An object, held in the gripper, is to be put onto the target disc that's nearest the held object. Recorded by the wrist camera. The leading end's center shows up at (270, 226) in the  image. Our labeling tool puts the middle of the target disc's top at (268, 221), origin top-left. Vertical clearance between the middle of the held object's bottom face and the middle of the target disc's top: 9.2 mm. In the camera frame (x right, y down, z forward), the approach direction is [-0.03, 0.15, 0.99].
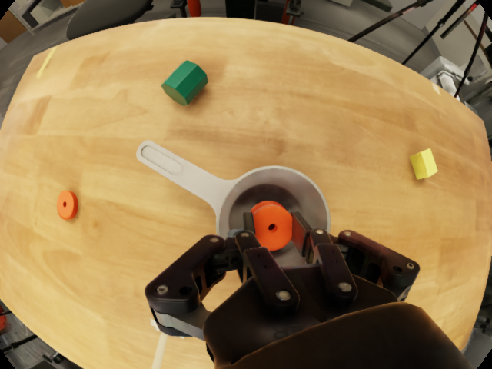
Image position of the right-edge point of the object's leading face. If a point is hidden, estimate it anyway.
(291, 225)

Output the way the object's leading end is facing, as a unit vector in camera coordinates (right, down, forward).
[-0.05, -0.01, 1.00]

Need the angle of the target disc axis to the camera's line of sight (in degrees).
9

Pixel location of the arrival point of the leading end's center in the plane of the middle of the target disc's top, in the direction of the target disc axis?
(268, 225)

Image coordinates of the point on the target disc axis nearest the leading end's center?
(270, 221)

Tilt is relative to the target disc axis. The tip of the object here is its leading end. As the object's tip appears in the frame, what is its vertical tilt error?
Tip tilted up

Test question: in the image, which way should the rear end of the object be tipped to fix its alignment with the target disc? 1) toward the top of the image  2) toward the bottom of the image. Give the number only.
1

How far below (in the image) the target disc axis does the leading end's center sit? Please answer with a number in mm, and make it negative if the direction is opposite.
+4.1
